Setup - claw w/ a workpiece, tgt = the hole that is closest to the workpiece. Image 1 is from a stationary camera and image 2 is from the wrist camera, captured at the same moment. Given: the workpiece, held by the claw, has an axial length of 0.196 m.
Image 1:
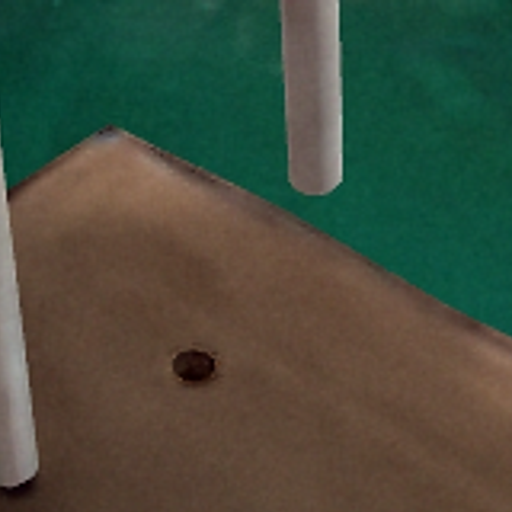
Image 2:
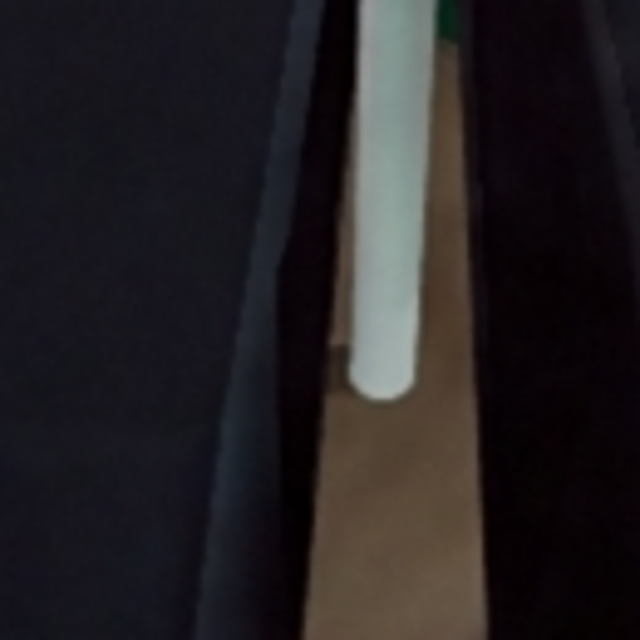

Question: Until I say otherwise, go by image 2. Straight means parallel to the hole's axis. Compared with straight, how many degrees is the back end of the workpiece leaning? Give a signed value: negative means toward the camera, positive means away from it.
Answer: +8°
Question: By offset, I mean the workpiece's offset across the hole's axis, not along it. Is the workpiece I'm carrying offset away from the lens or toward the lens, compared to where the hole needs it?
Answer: It's offset toward the lens.
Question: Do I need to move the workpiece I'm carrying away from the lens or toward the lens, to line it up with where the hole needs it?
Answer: I need to move it away from the lens.
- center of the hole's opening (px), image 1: [193, 365]
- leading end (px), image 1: [316, 184]
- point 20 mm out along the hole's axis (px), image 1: [202, 212]
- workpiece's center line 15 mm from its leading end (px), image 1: [310, 38]
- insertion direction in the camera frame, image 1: [0.03, 0.65, 0.76]
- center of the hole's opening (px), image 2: [342, 366]
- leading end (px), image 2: [382, 377]
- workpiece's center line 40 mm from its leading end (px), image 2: [394, 88]
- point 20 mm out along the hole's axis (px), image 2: [343, 278]
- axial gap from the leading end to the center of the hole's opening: 22.3 mm
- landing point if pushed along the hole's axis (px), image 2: [377, 467]
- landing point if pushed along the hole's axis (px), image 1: [293, 357]
